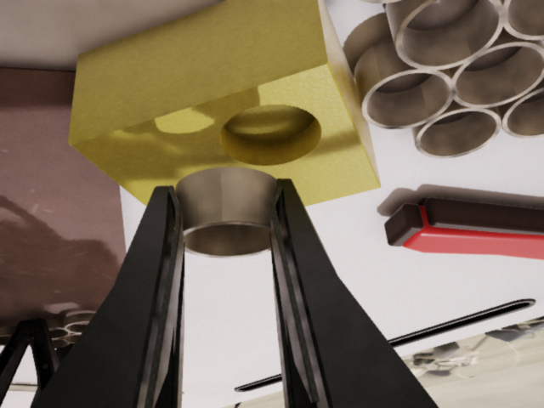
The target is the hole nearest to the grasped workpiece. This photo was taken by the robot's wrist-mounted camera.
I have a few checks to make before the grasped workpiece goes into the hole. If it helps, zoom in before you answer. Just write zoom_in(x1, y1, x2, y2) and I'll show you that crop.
zoom_in(80, 50, 380, 350)
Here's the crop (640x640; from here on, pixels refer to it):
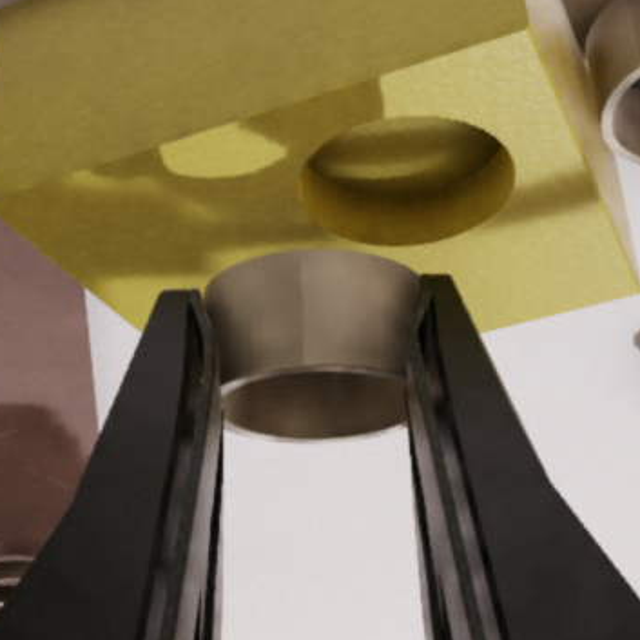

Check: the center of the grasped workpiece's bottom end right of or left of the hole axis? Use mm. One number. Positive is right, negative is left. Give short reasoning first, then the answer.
Leading end at (316, 299), hole at (406, 186)
Gap along the axis ≈ 14.9 mm
Pushed straight in, it lands at (311, 192)
Its miss has a component of 95.6 px left
Scale that way ≈ 8.36 px/mm
Offset = 95.6 / 8.36 = 11.4 mm
Answer: -11.4

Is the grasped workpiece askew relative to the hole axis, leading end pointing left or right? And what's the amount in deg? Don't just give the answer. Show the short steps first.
Leading end at (316, 299)
10 mm back along its center line: (318, 381)
If it were straight, that would be at (320, 377)
The difference has a component of 2.6 px left
At about 9.11 px/mm, that's 2.6 / 9.11 = 0.3 mm
Its tail end leans asin(0.3 / 10) = 2° that way, so its leading end points right
Answer: Right, 2 degrees

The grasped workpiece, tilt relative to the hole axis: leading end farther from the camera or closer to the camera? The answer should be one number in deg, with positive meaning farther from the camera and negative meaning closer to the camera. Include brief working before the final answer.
Leading end at (316, 299)
10 mm back along its center line: (318, 381)
If it were straight, that would be at (320, 377)
The difference has a component of 4.7 px farther from the camera
At about 4.18 px/mm, that's 4.7 / 4.18 = 1.1 mm
Its tail end leans asin(1.1 / 10) = 6° that way, so its leading end points closer to the camera
Answer: -6
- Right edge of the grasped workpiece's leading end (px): (429, 294)
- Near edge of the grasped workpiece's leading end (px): (308, 248)
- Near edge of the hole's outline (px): (405, 115)
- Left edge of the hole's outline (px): (297, 193)
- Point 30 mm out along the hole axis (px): (428, 411)
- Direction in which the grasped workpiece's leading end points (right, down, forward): [-0.05, -0.92, 0.39]
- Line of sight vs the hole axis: 54 degrees
